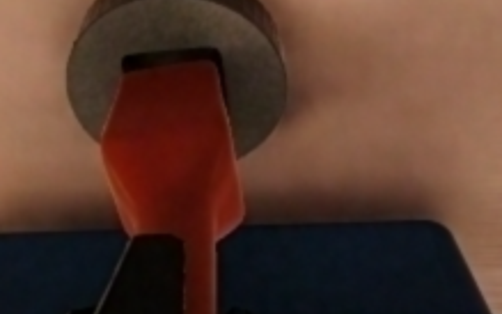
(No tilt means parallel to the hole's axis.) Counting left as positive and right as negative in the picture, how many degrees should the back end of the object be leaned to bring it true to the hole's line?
3°
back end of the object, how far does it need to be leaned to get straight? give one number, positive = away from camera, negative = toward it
+9°
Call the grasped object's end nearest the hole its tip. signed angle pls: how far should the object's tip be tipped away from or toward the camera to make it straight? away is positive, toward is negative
-9°
